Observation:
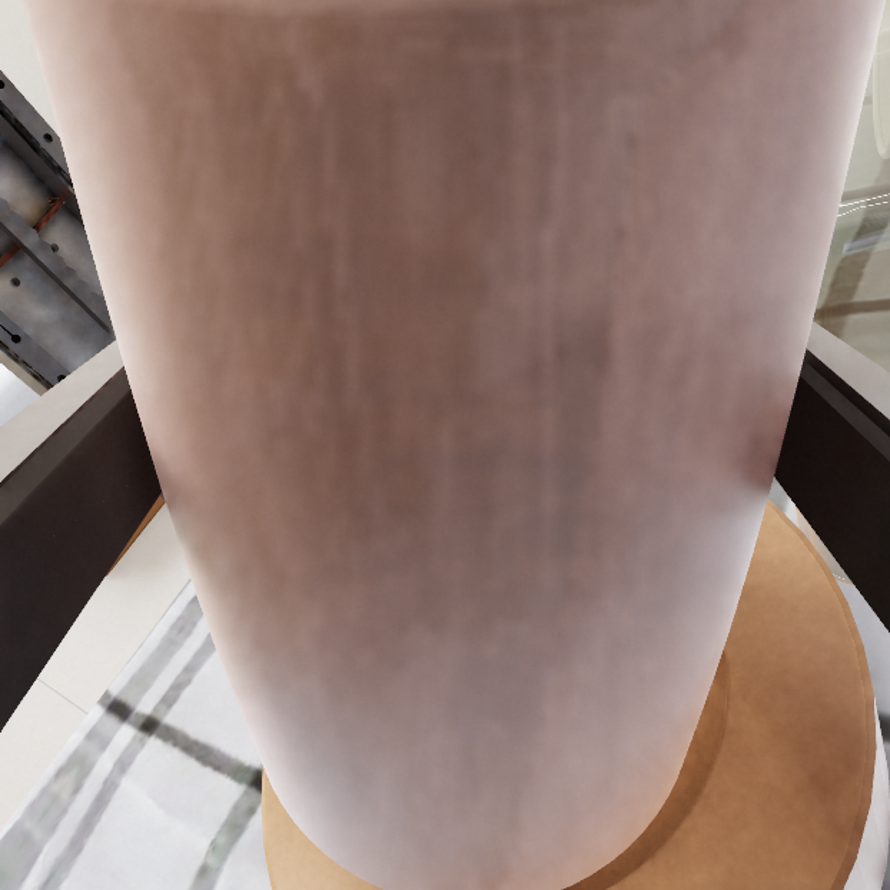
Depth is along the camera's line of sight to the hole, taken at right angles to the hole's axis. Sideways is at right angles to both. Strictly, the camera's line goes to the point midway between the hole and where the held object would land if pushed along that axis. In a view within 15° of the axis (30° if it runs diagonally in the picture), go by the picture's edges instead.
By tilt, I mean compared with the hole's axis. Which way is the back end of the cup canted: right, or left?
It's canted right.
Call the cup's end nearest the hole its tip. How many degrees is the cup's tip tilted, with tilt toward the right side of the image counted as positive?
-20°
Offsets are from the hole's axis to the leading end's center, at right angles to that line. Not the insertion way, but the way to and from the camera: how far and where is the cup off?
3.4 mm too close to the camera
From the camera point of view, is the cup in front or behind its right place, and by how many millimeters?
In front, 3.4 mm
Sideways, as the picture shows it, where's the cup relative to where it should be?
Too far left
